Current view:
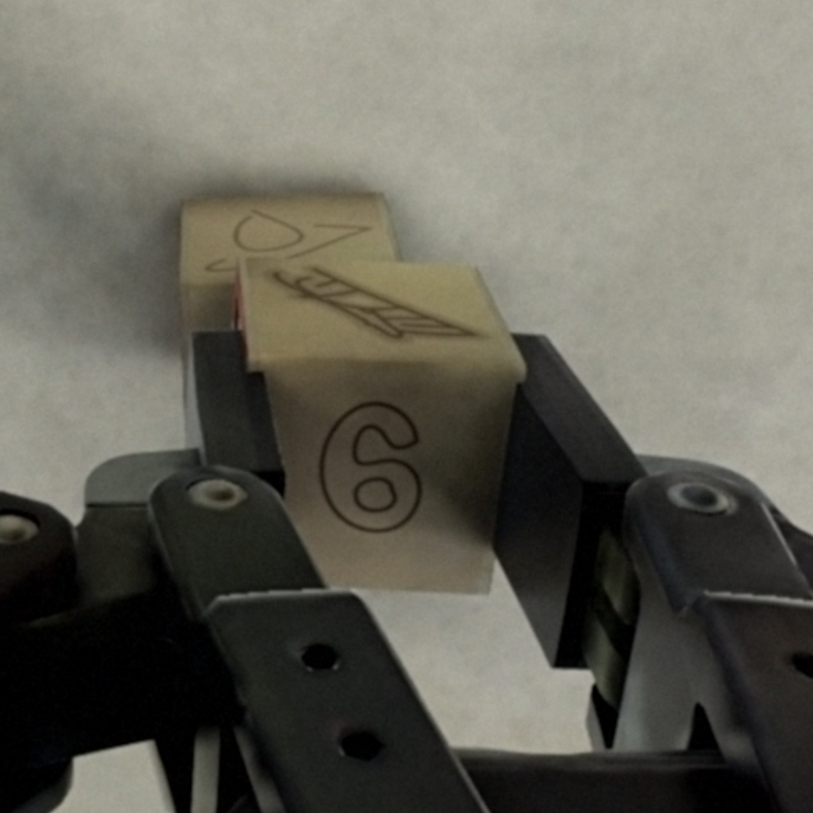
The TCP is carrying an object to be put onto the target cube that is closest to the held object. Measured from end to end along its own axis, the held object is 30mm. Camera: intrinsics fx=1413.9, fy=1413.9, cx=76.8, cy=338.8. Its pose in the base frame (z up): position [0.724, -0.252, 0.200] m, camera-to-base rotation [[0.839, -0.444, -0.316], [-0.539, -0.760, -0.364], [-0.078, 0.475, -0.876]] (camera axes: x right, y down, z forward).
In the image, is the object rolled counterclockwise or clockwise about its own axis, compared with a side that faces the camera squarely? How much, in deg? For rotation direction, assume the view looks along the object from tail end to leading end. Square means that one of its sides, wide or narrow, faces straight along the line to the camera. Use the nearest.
18 degrees clockwise
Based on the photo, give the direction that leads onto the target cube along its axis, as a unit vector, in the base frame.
[0.00, 0.00, -1.00]
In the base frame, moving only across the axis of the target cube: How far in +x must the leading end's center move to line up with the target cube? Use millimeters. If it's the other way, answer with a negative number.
-8
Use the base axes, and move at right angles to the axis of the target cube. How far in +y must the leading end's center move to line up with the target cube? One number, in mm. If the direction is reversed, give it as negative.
-1
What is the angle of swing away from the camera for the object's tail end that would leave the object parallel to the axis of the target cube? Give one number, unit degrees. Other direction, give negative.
+3
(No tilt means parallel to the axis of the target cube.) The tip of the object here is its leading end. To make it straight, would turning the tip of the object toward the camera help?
Yes
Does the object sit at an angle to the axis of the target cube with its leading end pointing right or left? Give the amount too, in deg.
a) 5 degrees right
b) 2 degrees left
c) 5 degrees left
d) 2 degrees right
b
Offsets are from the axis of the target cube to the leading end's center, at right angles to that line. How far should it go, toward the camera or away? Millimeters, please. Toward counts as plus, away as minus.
-4 mm
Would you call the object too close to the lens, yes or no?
Yes
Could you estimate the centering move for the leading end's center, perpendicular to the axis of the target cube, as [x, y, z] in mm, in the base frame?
[-8.0, -1.4, 0.0]
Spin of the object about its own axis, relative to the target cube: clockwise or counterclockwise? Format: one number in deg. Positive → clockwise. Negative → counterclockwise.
+5
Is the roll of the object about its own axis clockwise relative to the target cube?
yes
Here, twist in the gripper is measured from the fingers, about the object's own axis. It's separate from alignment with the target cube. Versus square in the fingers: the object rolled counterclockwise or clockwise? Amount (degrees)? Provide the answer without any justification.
1 degree clockwise
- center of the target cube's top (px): [292, 378]
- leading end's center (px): [343, 364]
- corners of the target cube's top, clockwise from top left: [178, 282], [408, 276], [399, 468], [185, 471]
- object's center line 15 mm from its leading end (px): [357, 419]
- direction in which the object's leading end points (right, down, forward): [0.06, -0.42, 0.91]
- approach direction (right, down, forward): [0.08, -0.48, 0.88]
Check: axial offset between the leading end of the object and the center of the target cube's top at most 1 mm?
no
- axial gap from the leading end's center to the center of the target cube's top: 6 mm
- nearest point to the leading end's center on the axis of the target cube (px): [294, 399]
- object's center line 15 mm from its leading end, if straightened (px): [354, 425]
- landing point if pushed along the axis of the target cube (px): [340, 344]
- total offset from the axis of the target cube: 8 mm
